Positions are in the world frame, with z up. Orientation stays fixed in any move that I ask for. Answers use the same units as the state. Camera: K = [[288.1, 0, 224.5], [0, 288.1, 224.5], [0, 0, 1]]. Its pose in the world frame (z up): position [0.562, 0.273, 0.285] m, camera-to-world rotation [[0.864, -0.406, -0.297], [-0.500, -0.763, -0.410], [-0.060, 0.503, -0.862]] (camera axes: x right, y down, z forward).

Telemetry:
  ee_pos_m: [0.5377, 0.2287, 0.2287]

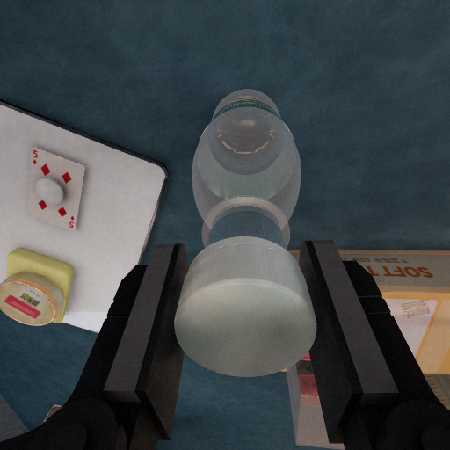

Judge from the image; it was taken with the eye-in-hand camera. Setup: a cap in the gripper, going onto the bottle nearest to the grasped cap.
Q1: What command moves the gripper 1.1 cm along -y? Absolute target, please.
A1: [0.5377, 0.2177, 0.2287]
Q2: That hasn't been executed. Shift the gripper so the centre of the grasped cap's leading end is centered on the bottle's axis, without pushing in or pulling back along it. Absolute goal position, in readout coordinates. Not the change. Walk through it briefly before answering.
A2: Now at [0.5377, 0.2287, 0.2287]
Move by [-0.0010, -0.0028, 0.0000]
x: 0.5377 - 0.0010 = 0.5367
y: 0.2287 - 0.0028 = 0.2259
z: 0.2287 + 0.0000 = 0.2287
Answer: [0.5367, 0.2259, 0.2287]
